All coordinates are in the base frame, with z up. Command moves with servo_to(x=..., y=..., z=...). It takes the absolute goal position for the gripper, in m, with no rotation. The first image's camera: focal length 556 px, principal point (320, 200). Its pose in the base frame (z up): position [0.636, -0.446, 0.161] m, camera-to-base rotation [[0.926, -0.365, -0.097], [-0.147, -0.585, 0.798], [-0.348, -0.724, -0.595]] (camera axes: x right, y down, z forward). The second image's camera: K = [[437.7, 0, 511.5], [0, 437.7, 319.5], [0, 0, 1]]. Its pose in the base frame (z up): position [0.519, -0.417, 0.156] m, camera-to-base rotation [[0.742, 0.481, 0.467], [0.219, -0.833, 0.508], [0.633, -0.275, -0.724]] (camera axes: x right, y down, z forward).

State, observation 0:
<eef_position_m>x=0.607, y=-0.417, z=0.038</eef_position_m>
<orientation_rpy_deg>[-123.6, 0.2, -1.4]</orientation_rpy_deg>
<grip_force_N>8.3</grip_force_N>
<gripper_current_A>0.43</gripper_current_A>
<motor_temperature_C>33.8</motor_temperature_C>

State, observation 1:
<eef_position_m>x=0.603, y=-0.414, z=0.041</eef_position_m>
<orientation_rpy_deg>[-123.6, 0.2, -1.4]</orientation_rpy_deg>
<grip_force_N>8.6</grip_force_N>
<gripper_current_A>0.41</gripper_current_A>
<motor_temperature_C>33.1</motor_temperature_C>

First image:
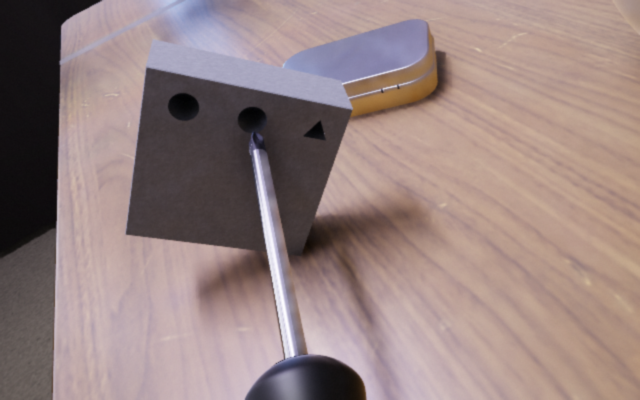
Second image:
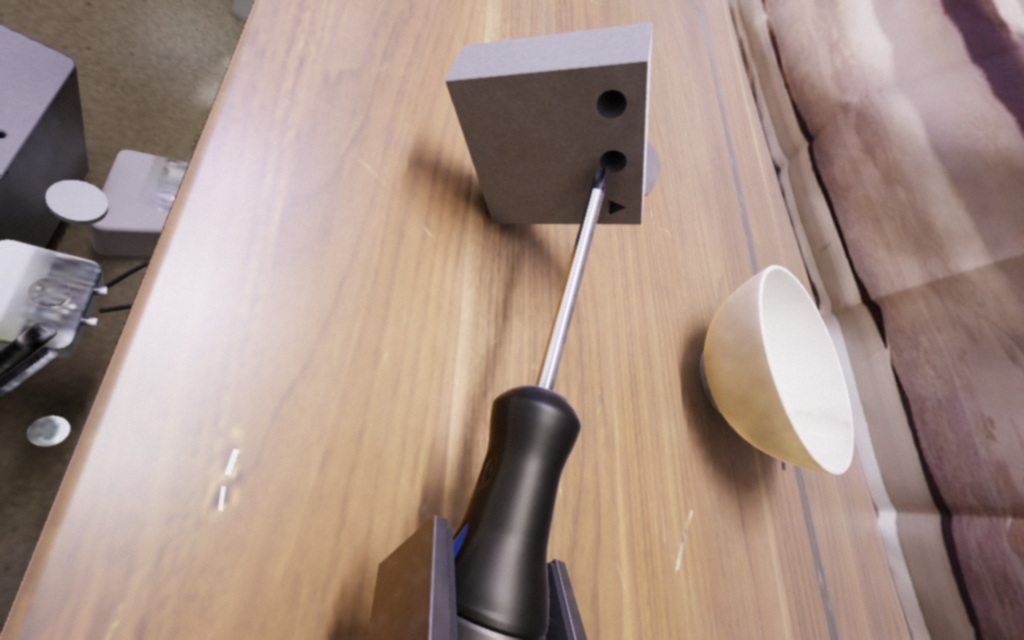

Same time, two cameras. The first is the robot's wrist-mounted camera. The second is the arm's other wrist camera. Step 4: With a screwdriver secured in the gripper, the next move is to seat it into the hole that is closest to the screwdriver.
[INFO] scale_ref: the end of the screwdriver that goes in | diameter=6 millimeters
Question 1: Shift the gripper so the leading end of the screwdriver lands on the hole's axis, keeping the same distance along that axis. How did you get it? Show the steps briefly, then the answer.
Now at x=0.603, y=-0.414, z=0.041
Move by x=0.001, y=0.000, z=0.004
x: 0.603 + 0.001 = 0.604
y: -0.414 + 0.000 = -0.414
z: 0.041 + 0.004 = 0.045
=> servo_to(x=0.604, y=-0.414, z=0.045)

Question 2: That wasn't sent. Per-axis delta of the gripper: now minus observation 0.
x=-0.004, y=0.003, z=0.003

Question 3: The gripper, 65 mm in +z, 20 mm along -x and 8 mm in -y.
servo_to(x=0.583, y=-0.422, z=0.106)
